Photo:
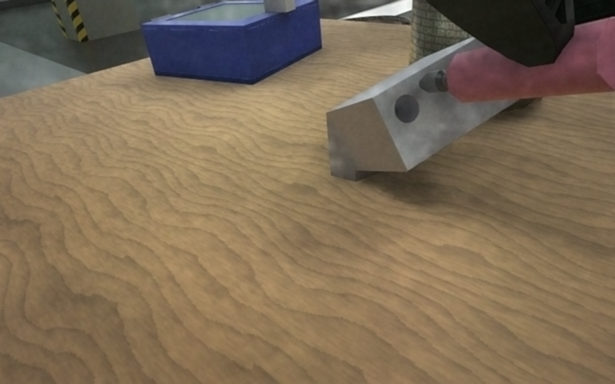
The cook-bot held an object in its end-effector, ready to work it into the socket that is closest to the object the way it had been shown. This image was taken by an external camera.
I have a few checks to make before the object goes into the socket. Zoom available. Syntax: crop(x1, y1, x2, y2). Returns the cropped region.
crop(370, 0, 510, 140)
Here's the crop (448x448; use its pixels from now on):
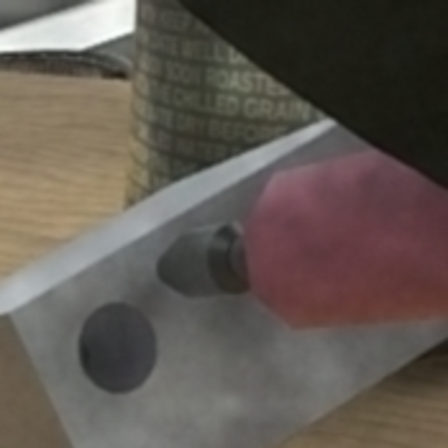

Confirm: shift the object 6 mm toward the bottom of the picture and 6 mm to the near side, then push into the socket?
No. Tilt the object's tail end 5 degrees toward the top of the picture, pivoting on its leading end. Then make that move, and guide it straight in.
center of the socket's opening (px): (118, 348)
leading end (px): (169, 268)
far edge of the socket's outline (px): (156, 337)
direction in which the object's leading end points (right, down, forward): [-0.35, -0.14, 0.93]
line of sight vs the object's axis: 35 degrees
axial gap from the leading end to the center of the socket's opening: 1 mm
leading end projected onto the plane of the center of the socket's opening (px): (162, 270)
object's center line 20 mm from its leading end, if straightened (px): (318, 221)
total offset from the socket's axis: 8 mm
